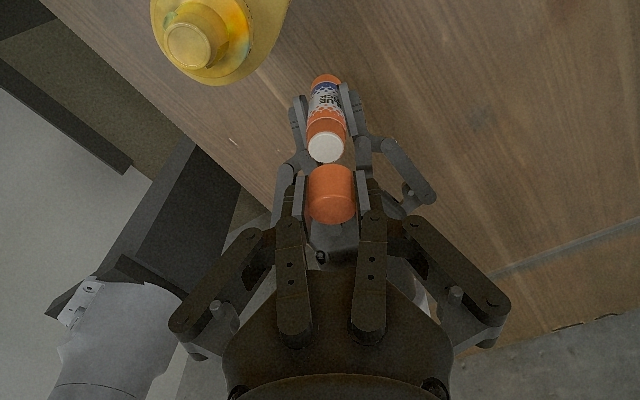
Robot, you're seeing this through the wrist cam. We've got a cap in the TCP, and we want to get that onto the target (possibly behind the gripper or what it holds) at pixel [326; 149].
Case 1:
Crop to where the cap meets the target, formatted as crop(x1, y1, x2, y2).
crop(270, 120, 400, 250)
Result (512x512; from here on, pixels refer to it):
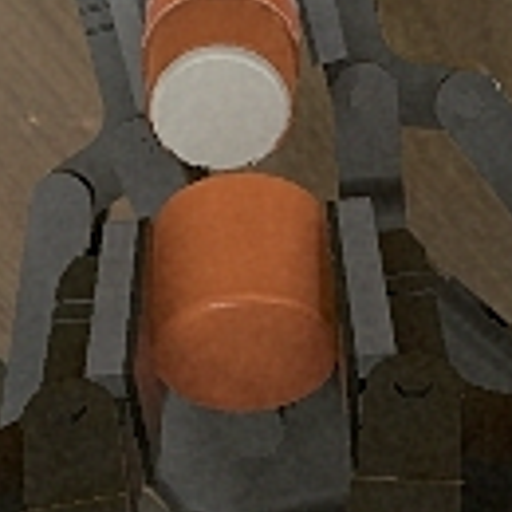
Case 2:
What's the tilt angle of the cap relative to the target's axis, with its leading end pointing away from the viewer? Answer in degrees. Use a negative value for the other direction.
-10.9
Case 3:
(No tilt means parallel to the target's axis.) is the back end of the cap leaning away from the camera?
yes
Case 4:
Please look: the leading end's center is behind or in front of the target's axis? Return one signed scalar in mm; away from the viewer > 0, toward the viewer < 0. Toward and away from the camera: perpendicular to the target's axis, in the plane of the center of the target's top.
+8.3
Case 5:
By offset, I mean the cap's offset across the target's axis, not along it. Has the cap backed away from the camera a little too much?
Yes
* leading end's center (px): [241, 234]
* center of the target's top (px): [221, 115]
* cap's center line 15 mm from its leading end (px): [243, 309]
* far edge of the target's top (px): [222, 173]
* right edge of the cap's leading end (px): [329, 232]
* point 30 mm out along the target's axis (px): [221, 224]
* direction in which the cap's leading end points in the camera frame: [0.00, -0.78, 0.63]
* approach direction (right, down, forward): [0.01, -0.64, 0.76]
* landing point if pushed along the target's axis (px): [239, 157]
